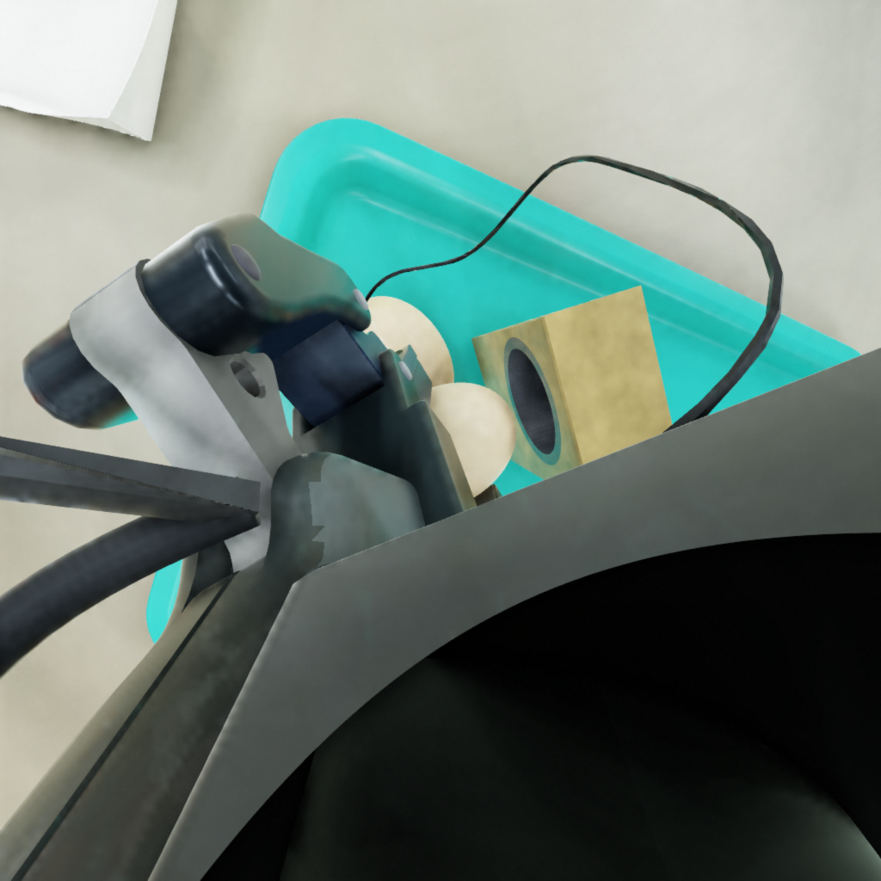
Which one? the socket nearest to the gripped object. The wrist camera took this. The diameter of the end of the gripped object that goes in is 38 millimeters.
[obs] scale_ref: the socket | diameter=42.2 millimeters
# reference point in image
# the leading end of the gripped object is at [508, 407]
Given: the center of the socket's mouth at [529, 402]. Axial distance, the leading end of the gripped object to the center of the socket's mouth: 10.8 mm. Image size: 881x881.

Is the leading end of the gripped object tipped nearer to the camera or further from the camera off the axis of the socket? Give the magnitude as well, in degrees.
nearer, 3°

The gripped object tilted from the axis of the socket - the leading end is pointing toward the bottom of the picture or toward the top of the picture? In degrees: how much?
up, 12°

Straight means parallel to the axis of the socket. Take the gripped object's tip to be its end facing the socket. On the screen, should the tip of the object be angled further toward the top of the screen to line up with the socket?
No

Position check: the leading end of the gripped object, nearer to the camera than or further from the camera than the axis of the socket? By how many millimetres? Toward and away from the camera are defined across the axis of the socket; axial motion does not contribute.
nearer, 8.7 mm

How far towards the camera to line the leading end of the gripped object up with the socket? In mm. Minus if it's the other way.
-8.7
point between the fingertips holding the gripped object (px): [441, 443]
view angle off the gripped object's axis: 78°
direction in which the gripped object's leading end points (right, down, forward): [0.86, -0.51, 0.05]
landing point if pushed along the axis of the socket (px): [536, 398]
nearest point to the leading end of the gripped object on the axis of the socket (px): [503, 411]
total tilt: 13°
